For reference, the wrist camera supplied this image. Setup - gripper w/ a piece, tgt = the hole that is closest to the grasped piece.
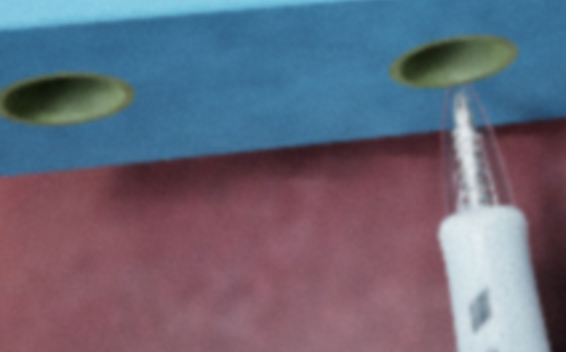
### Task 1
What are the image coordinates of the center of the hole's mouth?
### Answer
(453, 62)

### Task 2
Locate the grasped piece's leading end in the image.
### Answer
(458, 84)

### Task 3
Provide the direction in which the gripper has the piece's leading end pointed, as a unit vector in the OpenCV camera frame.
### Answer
[-0.16, -0.89, 0.42]

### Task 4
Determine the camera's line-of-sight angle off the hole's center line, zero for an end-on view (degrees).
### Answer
68 degrees

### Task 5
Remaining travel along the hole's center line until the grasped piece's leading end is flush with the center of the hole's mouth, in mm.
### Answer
1 mm

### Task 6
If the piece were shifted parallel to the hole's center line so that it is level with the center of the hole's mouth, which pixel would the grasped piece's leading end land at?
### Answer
(456, 75)

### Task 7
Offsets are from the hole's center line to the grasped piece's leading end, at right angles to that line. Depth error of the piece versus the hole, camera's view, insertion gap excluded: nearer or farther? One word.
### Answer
farther

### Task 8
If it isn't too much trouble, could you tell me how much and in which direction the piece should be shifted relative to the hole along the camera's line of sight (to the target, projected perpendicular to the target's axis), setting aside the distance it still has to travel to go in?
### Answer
5 mm toward the camera
